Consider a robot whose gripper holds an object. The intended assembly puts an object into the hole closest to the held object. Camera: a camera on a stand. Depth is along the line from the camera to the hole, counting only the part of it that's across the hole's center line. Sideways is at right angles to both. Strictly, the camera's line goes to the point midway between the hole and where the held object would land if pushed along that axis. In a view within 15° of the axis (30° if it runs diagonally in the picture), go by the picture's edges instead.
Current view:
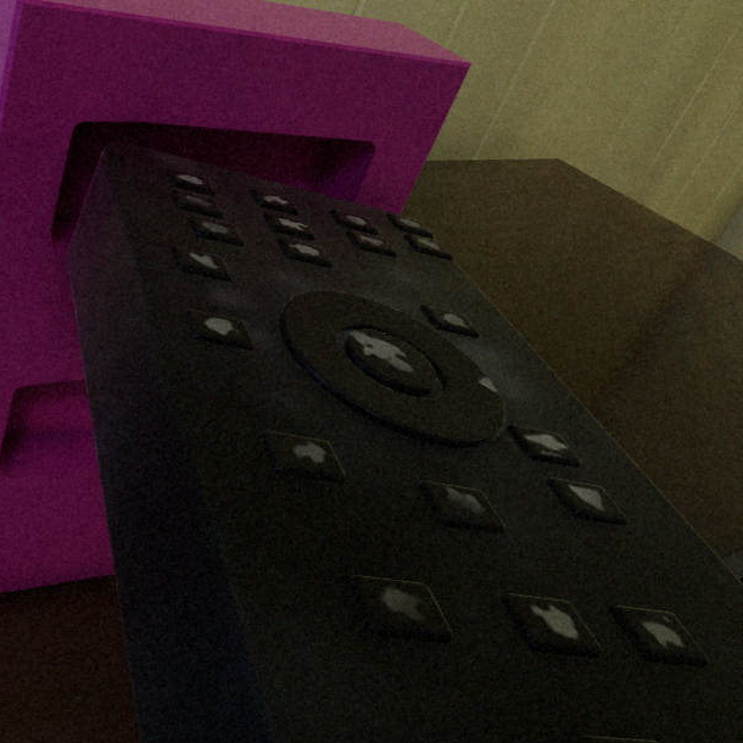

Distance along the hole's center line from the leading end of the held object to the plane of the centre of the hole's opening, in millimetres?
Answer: 7.3 mm
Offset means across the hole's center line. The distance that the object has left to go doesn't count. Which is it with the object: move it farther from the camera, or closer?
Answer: Move it closer to the camera, 3.4 mm.
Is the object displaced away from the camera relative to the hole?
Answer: Yes
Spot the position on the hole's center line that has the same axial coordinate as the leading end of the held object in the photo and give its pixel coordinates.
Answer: (238, 218)
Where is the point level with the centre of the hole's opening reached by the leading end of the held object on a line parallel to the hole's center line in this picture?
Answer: (223, 213)
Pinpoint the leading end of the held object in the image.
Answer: (242, 234)
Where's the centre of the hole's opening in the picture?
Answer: (219, 197)
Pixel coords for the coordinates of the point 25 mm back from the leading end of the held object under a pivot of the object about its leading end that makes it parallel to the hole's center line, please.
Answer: (321, 323)
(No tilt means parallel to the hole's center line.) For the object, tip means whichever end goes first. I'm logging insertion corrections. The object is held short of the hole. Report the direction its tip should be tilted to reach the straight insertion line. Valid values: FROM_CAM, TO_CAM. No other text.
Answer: TO_CAM
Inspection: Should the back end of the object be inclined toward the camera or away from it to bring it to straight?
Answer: The back end should be inclined 12° away from the camera.
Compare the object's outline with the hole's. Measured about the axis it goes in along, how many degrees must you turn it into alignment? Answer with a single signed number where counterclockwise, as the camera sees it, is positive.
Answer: +5 degrees
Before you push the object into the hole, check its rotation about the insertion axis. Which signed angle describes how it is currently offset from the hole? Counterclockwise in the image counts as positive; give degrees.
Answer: -5°
